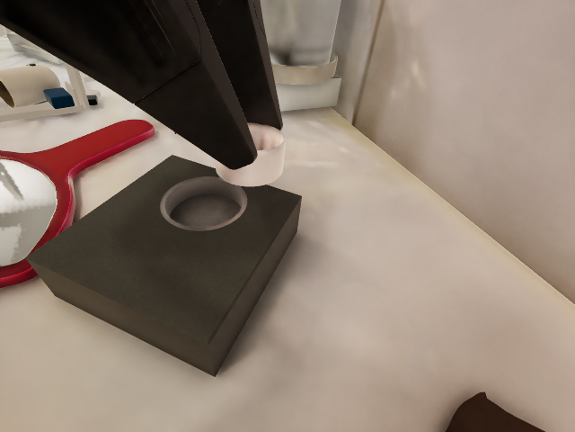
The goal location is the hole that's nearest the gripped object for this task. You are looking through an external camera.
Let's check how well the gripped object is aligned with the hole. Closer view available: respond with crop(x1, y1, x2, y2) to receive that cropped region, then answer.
crop(80, 70, 330, 320)
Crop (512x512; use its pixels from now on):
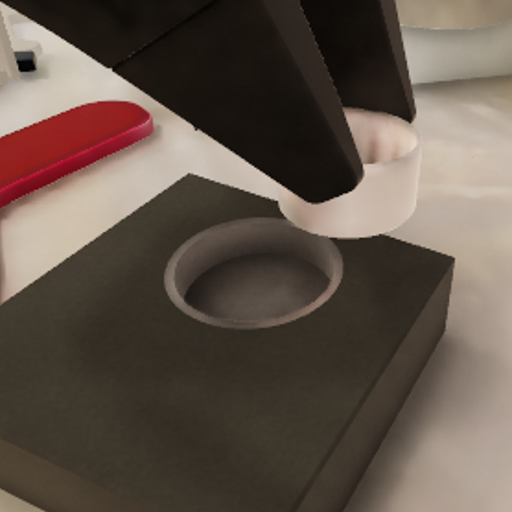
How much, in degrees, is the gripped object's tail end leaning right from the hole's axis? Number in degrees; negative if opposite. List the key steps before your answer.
Bottom at (348, 204)
10 mm back along its center line: (347, 158)
If it were straight, that would be at (347, 161)
The difference has a component of 0.1 px right
At about 5.24 px/mm, that's 0.1 / 5.24 = 0.0 mm
Its tail end leans asin(0.0 / 10) = 0° that way
=> 0
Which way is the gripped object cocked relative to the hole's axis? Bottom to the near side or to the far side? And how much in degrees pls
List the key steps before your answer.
Bottom at (348, 204)
10 mm back along its center line: (347, 158)
If it were straight, that would be at (347, 161)
The difference has a component of 2.5 px to the far side
At about 2.71 px/mm, that's 2.5 / 2.71 = 0.9 mm
Its tail end leans asin(0.9 / 10) = 5° that way, so its bottom points to the near side
=> Near side, 5 deg
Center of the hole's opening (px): (256, 267)
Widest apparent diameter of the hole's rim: 161 px
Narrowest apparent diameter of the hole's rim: 98 px
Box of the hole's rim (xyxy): [174, 222, 334, 321]
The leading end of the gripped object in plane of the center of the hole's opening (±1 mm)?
No
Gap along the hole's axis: 15.0 mm
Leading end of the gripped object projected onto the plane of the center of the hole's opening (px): (348, 262)
